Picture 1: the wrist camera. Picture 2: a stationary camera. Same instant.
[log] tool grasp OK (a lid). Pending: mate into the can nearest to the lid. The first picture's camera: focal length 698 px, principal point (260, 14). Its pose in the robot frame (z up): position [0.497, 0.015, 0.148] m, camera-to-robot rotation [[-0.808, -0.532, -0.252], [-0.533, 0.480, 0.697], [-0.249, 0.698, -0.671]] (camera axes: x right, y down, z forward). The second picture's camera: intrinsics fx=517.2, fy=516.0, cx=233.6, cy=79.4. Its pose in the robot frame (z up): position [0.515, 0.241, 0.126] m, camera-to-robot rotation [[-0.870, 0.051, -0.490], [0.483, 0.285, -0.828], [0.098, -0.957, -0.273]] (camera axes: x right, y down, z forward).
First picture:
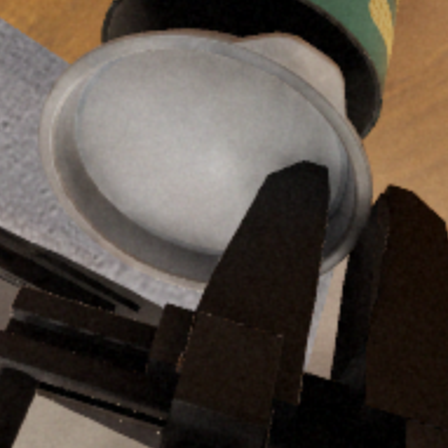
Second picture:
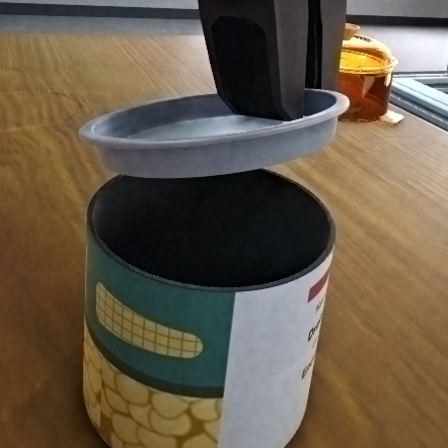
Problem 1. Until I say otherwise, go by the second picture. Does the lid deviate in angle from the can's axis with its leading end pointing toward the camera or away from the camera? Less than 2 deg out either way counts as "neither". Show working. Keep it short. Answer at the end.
Leading end at (218, 142)
10 mm back along its center line: (214, 103)
If it were straight, that would be at (222, 105)
The difference has a component of 2.1 px away from the camera
At about 1.27 px/mm, that's 2.1 / 1.27 = 1.7 mm
Its tail end leans asin(1.7 / 10) = 10° that way, so its leading end points toward the camera
So: toward

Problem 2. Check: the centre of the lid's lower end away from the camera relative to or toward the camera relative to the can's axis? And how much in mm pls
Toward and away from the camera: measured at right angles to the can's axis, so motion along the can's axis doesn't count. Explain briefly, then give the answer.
The second picture: leading end at (218, 142), can at (213, 210)
The first picture: leading end at (210, 151), can at (237, 79)
Let g be the gap along the axis, d the offset away from the second picture's camera, and s the offset to the right in the second picture
s ≈ -0.4 mm
In the second picture it looks 16.9 mm out along the axis: 0.86 g + 0.5 d = 16.9
In the first picture it looks 15.6 mm out along the axis: 0.8 g - 0.39 d + 0.45 s = 15.6
Solving: g = 19.7 mm, d = -0.1 mm
So: 0.1 mm toward

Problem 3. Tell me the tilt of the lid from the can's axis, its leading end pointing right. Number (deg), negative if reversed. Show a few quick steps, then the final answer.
Leading end at (218, 142)
10 mm back along its center line: (214, 103)
If it were straight, that would be at (222, 105)
The difference has a component of 8.2 px left
At about 3.97 px/mm, that's 8.2 / 3.97 = 2.1 mm
Its tail end leans asin(2.1 / 10) = 12° that way, so its leading end points right
So: 12
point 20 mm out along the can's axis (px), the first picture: (210, 154)
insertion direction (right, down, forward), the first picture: [0.25, -0.70, 0.67]
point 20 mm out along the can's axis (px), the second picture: (220, 140)
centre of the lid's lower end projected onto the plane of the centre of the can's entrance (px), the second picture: (211, 210)
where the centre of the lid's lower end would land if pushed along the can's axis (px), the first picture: (236, 78)

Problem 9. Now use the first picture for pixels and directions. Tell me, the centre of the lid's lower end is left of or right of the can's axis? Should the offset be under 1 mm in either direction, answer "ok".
ok
